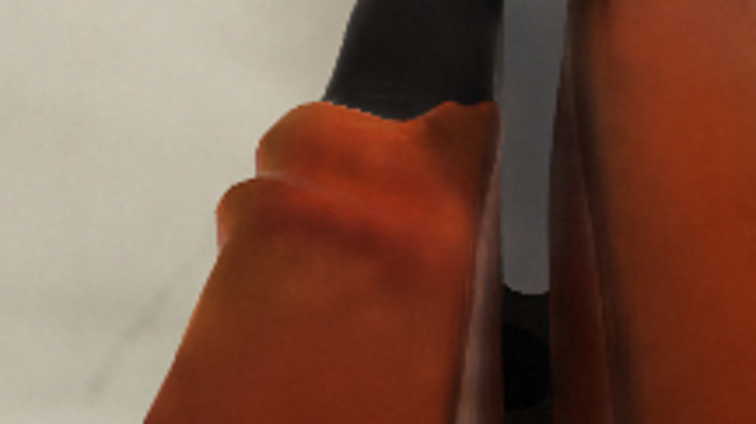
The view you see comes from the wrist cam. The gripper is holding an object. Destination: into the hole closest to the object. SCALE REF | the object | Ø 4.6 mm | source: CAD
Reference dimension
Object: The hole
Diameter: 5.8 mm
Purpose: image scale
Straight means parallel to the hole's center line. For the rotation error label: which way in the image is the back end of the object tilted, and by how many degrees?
Left, 11.5°

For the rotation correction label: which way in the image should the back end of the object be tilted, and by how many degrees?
Right, 11.5°
